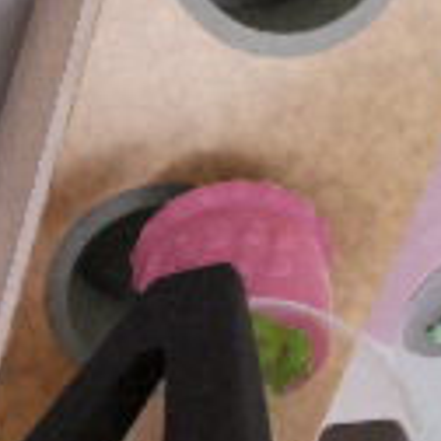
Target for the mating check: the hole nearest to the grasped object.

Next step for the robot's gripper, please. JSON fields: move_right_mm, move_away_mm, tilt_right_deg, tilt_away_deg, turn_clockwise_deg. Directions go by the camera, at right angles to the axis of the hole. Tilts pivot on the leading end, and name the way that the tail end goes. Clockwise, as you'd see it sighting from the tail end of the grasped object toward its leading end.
{"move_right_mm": -14.6, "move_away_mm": 7.5, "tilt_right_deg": 8, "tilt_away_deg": -16, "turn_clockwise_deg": 0}
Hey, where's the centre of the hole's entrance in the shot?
[165, 295]
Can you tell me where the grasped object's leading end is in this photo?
[231, 254]
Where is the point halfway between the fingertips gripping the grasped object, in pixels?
[287, 356]
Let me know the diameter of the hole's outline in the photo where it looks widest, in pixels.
195
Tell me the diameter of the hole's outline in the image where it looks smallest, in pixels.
172
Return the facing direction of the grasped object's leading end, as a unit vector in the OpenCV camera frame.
[-0.09, -0.62, 0.78]
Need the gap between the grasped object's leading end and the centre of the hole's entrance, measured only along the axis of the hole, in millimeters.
7.1
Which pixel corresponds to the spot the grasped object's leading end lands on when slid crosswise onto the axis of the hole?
[169, 312]
